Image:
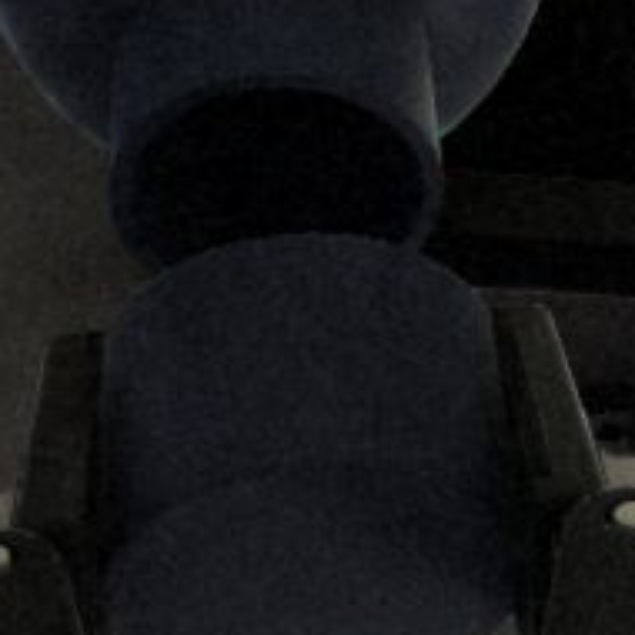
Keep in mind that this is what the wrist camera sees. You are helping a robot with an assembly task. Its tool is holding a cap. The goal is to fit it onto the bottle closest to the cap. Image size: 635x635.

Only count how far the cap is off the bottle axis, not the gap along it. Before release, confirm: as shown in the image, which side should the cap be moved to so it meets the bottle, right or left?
Left

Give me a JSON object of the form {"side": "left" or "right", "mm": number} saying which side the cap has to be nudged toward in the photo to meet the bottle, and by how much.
{"side": "left", "mm": 1.6}

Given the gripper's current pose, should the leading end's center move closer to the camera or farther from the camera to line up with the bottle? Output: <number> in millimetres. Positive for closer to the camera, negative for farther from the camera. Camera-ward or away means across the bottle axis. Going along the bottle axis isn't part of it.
6.7

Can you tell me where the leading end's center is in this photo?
[298, 364]

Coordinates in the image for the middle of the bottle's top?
[276, 199]

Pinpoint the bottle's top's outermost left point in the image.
[108, 206]

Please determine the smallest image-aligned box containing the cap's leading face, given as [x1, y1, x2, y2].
[97, 227, 499, 479]

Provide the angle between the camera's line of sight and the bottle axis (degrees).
45.7

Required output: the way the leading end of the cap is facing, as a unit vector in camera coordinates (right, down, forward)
[-0.05, -0.77, 0.63]

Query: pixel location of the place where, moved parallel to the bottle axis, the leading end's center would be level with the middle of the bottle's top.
[293, 240]
